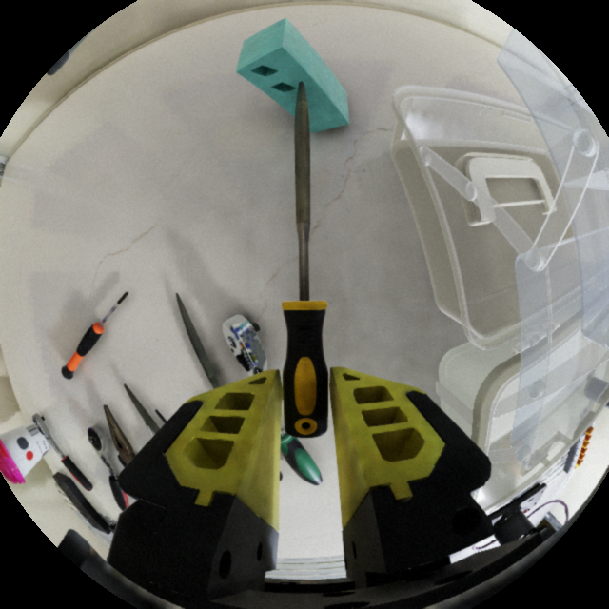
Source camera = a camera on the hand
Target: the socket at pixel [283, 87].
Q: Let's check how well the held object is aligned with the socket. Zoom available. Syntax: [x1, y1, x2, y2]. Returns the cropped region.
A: [260, 40, 370, 150]
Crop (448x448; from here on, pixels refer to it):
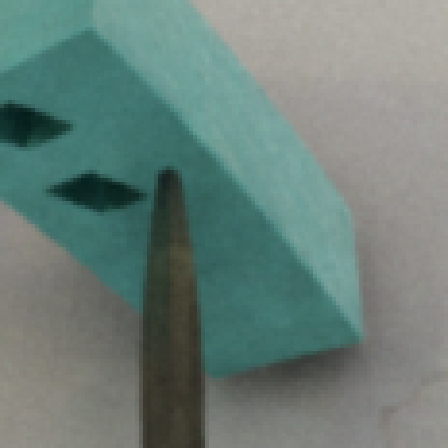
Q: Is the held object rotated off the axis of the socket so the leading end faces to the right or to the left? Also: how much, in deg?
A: left, 1°
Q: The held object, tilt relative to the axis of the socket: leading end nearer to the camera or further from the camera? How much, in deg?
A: further, 4°
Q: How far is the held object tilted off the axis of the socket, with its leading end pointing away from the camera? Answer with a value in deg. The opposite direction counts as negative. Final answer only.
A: 4
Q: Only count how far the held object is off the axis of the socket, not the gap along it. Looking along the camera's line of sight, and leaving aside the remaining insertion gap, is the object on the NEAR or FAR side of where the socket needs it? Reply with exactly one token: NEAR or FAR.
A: NEAR
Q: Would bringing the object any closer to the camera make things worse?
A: Yes
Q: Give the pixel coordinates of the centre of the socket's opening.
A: (97, 193)
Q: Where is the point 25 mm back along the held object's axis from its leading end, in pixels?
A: (170, 290)
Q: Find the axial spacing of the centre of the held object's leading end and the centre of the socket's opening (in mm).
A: 3 mm
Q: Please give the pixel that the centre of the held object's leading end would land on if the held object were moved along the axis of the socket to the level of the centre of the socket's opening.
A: (169, 158)
